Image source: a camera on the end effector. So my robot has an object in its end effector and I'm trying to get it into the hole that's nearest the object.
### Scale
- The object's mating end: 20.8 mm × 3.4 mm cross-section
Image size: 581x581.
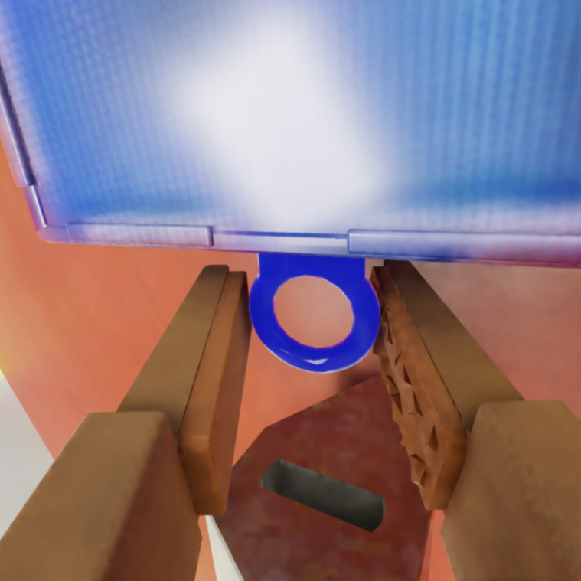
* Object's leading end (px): (313, 369)
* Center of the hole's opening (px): (320, 491)
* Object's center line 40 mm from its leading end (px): (305, 102)
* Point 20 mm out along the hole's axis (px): (316, 409)
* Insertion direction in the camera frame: [0.06, 0.94, 0.33]
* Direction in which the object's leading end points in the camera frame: [0.05, 0.92, 0.38]
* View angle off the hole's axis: 42°
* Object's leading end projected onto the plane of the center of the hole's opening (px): (320, 509)
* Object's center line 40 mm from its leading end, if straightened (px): (301, 104)
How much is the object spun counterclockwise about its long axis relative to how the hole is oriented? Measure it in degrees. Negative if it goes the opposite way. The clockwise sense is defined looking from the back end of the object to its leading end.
+9
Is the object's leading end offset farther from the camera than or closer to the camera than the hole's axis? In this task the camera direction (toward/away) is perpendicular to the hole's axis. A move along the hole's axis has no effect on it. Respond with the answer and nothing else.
Closer
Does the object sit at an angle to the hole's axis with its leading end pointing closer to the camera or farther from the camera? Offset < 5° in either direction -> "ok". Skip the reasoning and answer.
ok
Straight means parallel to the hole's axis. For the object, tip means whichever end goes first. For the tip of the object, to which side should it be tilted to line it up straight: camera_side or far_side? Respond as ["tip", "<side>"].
["tip", "camera_side"]
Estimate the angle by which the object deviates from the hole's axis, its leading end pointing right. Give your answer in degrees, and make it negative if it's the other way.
-1
